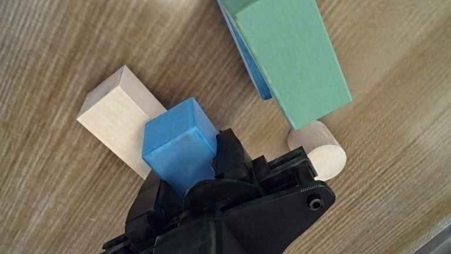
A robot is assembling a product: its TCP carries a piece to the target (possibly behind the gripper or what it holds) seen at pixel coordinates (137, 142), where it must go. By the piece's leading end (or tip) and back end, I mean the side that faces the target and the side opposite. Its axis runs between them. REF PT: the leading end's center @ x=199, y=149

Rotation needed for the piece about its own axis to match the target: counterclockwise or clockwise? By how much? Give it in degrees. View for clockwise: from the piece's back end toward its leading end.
Counterclockwise, 5°
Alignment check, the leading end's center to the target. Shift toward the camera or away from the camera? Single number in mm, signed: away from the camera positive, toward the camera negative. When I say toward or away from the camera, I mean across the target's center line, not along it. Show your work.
Leading end at x=199, y=149, target at x=137, y=142
Gap along the axis ≈ 3.0 mm
Pushed straight on, it lands at x=199, y=146
Its miss has a component of 4.7 px away from the camera
Scale that way ≈ 1.51 px/mm
Offset = 4.7 / 1.51 = 3.1 mm
Answer: -3.1
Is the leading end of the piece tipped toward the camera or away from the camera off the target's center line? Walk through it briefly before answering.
If it were straight, the piece would be seen about 35° from end-on
It's seen about 37° from end-on
Its back end leans 37 - 35 = 2° away from the camera, so its leading end points toward the camera
Answer: Toward
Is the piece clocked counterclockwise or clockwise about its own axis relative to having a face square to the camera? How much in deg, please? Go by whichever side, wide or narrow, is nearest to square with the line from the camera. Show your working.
Across its leading end, its midline runs from x=177, y=161 to x=222, y=137
Square to the camera, that would run from x=173, y=152 to x=225, y=147
So it's rolled about 27° counterclockwise
Answer: Counterclockwise, 27°
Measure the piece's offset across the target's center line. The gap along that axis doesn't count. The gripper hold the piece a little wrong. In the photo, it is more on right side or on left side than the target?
Right side
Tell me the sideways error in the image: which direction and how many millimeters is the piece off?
Right, 33.6 mm
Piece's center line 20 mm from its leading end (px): x=202, y=173
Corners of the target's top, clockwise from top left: x=73, y=118, x=119, y=85, x=193, y=162, x=152, y=188
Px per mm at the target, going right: 1.9
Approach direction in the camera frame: [-0.14, -0.52, 0.84]
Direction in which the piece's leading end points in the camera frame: [-0.12, -0.55, 0.83]
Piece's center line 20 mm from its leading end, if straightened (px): x=202, y=172
